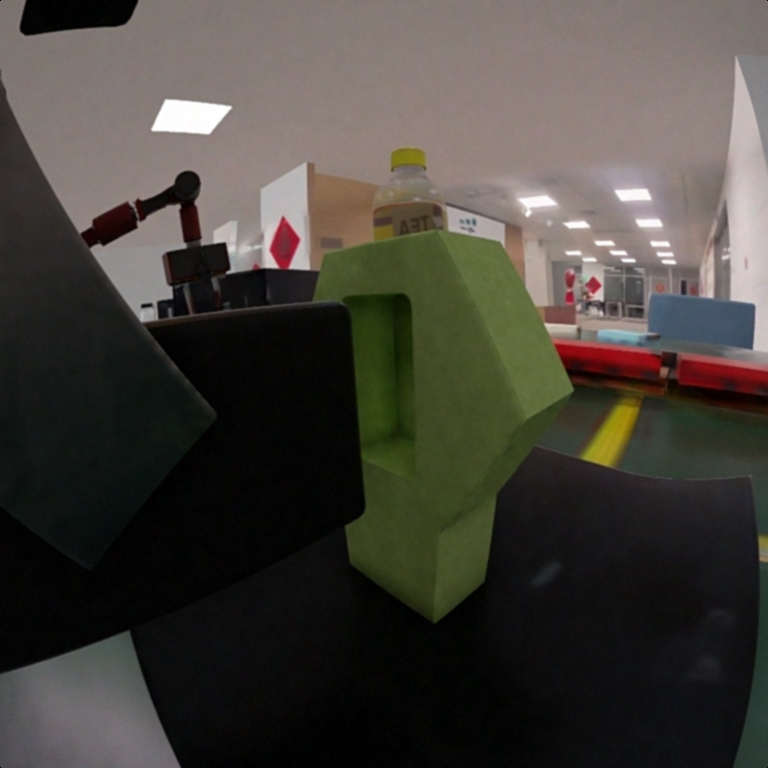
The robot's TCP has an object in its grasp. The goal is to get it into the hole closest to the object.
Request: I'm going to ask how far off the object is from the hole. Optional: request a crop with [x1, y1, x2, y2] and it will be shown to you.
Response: [170, 170, 560, 560]
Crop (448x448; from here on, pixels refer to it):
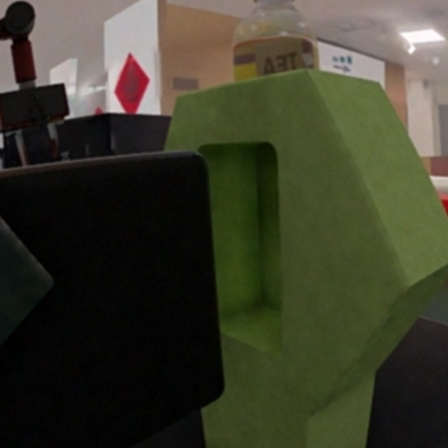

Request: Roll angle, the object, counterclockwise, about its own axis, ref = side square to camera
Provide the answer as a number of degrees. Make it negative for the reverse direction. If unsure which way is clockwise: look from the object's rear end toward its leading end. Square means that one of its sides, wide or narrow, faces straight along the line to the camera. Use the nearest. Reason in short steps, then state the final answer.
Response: Across its leading end, its midline runs from [167, 154] to [189, 374]
Square to the camera, that would run from [145, 162] to [212, 381]
So it's rolled about 20° clockwise
=> -20

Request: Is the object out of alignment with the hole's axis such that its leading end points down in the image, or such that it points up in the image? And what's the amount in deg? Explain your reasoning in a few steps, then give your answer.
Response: Leading end at [177, 272]
20 mm back along its center line: [76, 303]
If it were straight, that would be at [72, 300]
The difference has a component of 3.8 px down in the image
At about 6.5 px/mm, that's 3.8 / 6.5 = 0.6 mm
Its rear end leans asin(0.6 / 20) = 2° that way, so its leading end points up in the image
=> 2° up

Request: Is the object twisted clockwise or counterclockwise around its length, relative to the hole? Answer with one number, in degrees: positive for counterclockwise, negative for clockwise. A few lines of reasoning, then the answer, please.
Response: Across its leading end, its midline runs from [167, 154] to [189, 374]
Matched to the hole, that would run from [168, 154] to [188, 374]
So it's rolled about 1° counterclockwise
=> 1

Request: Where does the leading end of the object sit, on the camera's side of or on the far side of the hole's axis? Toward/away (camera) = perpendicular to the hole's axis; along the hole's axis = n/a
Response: camera's side

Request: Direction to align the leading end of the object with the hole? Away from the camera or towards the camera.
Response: away

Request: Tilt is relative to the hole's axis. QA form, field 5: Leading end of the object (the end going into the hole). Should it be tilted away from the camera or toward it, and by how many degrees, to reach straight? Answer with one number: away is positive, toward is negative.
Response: -5°

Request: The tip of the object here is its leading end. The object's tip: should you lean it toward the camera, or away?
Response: toward

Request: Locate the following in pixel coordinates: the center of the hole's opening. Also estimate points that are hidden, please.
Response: [236, 247]

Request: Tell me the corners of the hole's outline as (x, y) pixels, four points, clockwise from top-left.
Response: [195, 144], [276, 140], [282, 360], [207, 326]

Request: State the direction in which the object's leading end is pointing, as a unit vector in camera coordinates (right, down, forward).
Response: [0.68, -0.20, 0.70]

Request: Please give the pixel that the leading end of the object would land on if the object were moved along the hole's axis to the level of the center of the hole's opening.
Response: [252, 252]

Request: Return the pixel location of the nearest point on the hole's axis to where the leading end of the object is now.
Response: [163, 266]

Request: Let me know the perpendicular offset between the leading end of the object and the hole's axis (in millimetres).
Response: 4.9

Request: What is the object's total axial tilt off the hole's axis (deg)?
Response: 5
